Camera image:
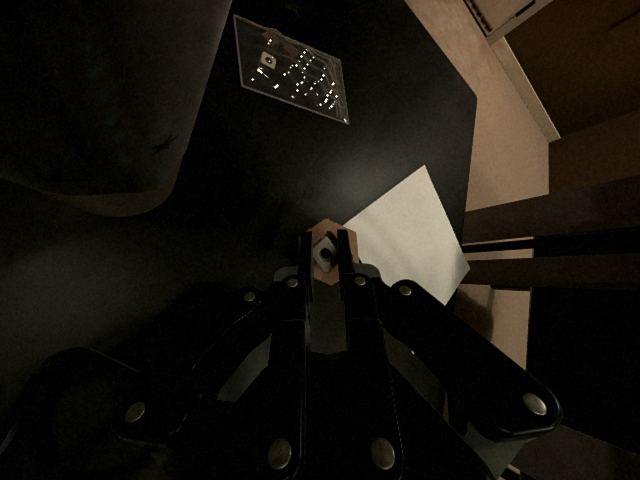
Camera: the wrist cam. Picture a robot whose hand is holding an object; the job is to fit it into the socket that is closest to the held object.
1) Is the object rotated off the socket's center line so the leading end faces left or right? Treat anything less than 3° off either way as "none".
none

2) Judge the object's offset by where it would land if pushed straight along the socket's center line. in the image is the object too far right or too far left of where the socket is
too far left

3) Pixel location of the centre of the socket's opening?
[328, 251]

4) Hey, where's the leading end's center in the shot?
[325, 252]

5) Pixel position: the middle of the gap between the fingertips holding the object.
[324, 241]

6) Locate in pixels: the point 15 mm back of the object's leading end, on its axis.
[325, 254]

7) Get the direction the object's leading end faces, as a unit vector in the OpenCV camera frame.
[0.03, -0.04, 1.00]

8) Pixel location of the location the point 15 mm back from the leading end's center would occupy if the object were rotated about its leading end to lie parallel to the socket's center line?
[326, 252]

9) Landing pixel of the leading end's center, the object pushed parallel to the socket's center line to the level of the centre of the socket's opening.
[325, 252]

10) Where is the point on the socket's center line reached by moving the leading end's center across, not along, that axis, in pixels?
[328, 251]

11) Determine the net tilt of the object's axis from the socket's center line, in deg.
5°
